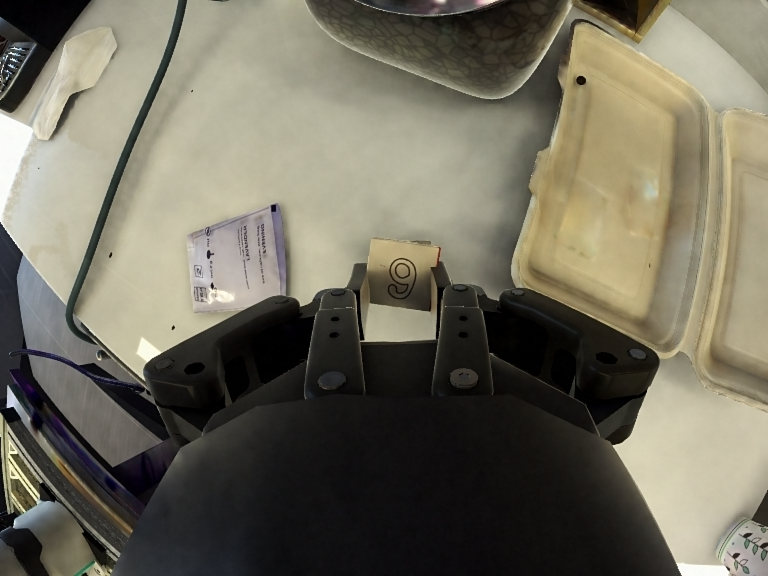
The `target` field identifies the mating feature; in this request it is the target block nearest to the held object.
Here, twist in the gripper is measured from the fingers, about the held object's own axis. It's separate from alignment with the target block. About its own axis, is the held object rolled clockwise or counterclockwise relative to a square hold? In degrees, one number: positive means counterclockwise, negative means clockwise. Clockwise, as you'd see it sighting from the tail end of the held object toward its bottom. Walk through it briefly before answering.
Across its bottom, its midline runs from (372,264) to (430,272)
Square in the fingers, that would run from (371,269) to (431,267)
So it's rolled about 10° clockwise
Answer: -10
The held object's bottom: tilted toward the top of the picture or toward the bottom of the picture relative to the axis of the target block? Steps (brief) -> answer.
Bottom at (401,268)
20 mm back along its center line: (401,272)
If it were straight, that would be at (400,264)
The difference has a component of 8.3 px toward the bottom of the picture
At about 2.16 px/mm, that's 8.3 / 2.16 = 3.8 mm
Its tail end leans asin(3.8 / 20) = 11° that way, so its bottom points toward the top of the picture
Answer: up
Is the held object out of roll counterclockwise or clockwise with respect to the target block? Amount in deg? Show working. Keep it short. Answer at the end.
Across its bottom, its midline runs from (372,264) to (430,272)
Matched to the target block, that would run from (371,267) to (431,269)
So it's rolled about 6° clockwise
Answer: 6° clockwise
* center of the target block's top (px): (401,266)
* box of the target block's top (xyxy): [371, 238, 431, 295]
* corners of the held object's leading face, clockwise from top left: (375,236), (434,245), (426,299), (368,291)
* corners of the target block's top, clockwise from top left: (374,238), (431,240), (429,295), (371,292)
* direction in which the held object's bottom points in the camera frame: [0.04, -0.15, 0.99]
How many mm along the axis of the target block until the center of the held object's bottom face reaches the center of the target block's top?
Can't tell exactly when looking along the axis: roughly 0 to 13 mm. A side view would settle it.
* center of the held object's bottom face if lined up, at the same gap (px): (401,264)
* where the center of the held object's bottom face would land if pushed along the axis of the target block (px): (401,269)
